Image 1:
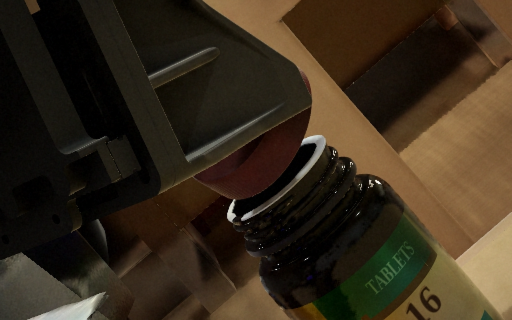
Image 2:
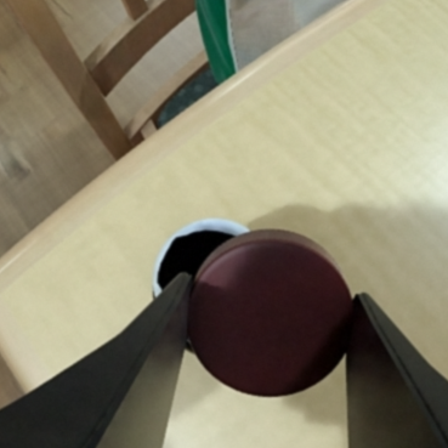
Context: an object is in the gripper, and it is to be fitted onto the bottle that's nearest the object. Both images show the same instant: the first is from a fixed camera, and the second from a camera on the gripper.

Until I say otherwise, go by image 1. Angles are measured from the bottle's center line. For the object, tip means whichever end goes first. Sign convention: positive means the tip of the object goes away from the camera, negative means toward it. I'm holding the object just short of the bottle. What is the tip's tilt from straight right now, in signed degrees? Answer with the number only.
22
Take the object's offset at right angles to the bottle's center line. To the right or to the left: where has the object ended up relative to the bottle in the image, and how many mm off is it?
To the right, 5.3 mm
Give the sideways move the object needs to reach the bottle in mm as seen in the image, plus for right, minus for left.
-5.3 mm
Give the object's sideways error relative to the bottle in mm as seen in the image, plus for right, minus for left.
+5.3 mm
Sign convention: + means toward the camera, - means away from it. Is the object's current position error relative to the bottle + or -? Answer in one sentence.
The error is +.
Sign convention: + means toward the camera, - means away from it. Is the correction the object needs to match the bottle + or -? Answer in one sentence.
The correction is -.
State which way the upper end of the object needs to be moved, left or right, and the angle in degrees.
Right, 17 degrees
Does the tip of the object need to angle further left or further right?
Further left
